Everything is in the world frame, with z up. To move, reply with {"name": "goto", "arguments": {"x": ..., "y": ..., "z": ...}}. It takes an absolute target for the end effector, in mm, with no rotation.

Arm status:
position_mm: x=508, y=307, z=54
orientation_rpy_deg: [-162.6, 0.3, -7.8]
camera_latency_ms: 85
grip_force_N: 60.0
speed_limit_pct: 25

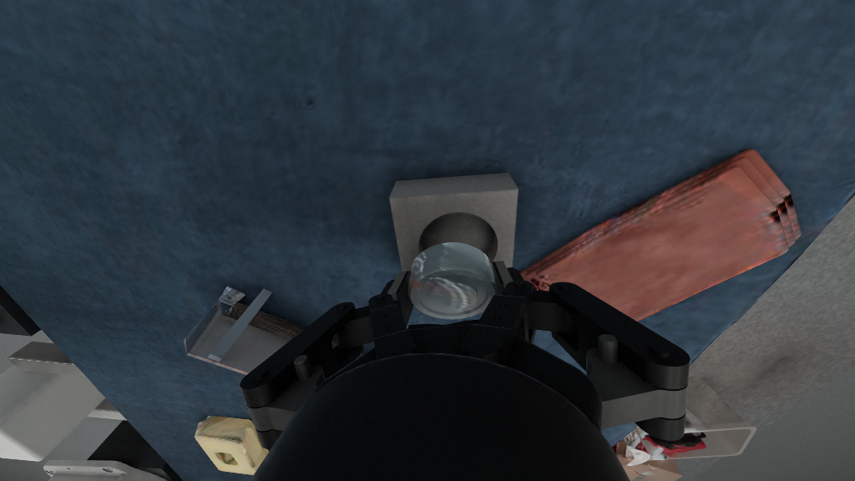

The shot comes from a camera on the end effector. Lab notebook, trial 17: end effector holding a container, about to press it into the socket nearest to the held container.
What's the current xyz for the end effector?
x=508, y=307, z=54
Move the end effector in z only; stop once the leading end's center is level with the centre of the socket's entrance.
{"name": "goto", "arguments": {"x": 508, "y": 307, "z": 39}}
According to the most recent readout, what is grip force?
60.0 N
